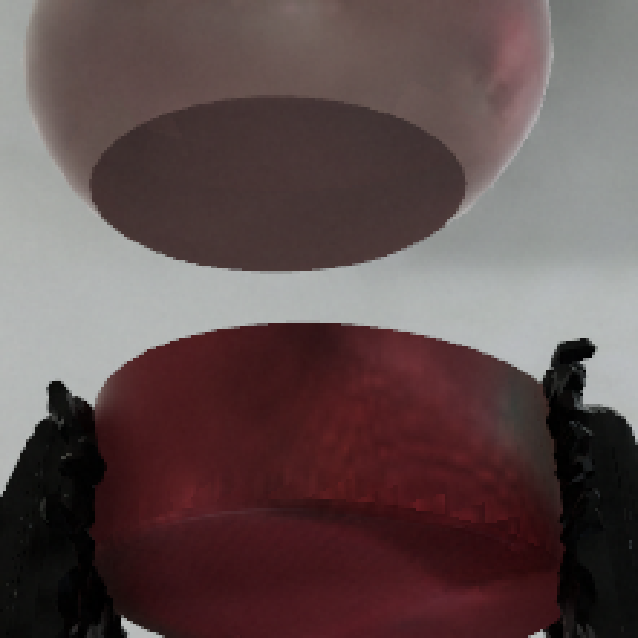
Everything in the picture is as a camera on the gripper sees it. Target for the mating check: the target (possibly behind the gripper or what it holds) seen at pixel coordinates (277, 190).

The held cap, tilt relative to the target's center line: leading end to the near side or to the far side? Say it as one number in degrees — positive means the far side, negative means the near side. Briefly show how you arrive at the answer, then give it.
Leading end at [328, 425]
10 mm back along its center line: [325, 550]
If it were straight, that would be at [326, 546]
The difference has a component of 4.8 px to the far side
At about 6.65 px/mm, that's 4.8 / 6.65 = 0.7 mm
Its back end leans asin(0.7 / 10) = 4° that way, so its leading end points to the near side
So: -4
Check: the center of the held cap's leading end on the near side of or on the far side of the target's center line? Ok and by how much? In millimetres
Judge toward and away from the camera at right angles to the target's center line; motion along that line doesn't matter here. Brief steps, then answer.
Leading end at [328, 425], target at [277, 190]
Gap along the axis ≈ 15.0 mm
Pushed straight on, it lands at [332, 264]
Its miss has a component of 72.0 px to the far side
Scale that way ≈ 8.24 px/mm
Offset = 72.0 / 8.24 = 8.7 mm
So: 8.7 mm to the far side
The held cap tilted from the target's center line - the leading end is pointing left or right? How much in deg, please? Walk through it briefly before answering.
Leading end at [328, 425]
10 mm back along its center line: [325, 550]
If it were straight, that would be at [326, 546]
The difference has a component of 0.4 px left
At about 14.22 px/mm, that's 0.4 / 14.22 = 0.0 mm
Its back end leans asin(0.0 / 10) = 0° that way
So: 0°
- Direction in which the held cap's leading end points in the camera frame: [0.05, -0.87, 0.49]
